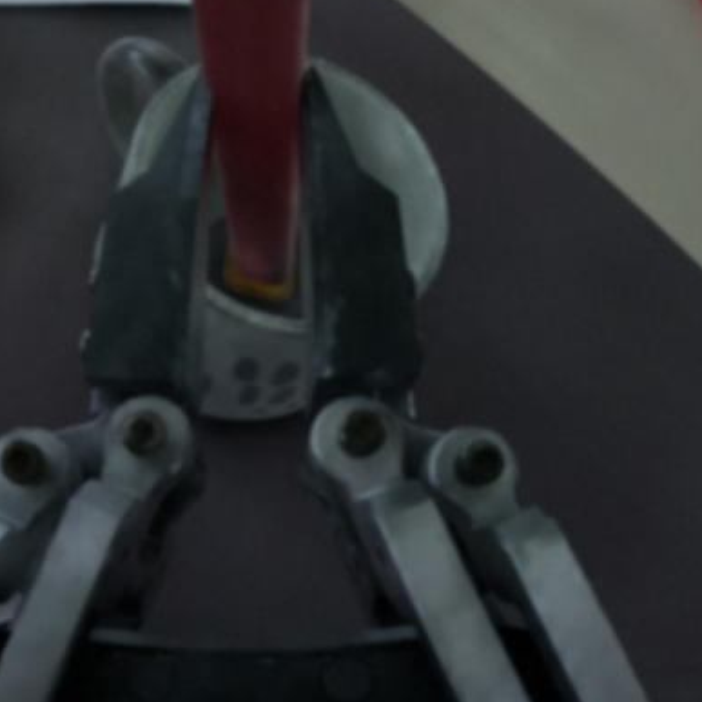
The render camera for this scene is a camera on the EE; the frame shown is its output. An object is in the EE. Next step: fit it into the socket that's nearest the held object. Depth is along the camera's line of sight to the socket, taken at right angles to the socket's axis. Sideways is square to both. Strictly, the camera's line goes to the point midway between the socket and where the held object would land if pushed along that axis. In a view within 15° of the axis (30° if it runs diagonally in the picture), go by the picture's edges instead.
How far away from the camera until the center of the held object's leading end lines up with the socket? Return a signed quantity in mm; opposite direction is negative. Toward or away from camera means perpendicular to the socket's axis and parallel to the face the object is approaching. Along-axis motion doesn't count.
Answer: 7.5
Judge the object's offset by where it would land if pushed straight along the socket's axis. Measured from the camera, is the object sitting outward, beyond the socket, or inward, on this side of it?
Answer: Inward
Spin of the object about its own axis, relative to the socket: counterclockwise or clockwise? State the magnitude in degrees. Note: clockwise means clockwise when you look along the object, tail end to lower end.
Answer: clockwise, 5°
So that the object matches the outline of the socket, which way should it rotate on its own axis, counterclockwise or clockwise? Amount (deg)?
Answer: counterclockwise, 5°
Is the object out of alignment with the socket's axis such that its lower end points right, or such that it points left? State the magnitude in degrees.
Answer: right, 11°
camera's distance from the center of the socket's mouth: 21.5 cm
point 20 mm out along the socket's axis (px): (277, 240)
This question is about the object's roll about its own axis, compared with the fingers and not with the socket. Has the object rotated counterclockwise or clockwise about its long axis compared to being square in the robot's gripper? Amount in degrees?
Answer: clockwise, 12°
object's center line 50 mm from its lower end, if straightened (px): (320, 171)
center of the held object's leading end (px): (264, 260)
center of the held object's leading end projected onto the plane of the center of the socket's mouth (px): (249, 284)
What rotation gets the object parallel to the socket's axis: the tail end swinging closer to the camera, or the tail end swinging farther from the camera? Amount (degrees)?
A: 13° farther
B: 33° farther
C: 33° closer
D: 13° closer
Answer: A
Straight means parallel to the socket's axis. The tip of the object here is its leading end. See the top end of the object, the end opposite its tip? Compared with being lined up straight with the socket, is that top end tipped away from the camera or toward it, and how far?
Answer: Toward the camera, 13 degrees.
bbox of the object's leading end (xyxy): [235, 236, 293, 285]
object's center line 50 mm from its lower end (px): (259, 185)
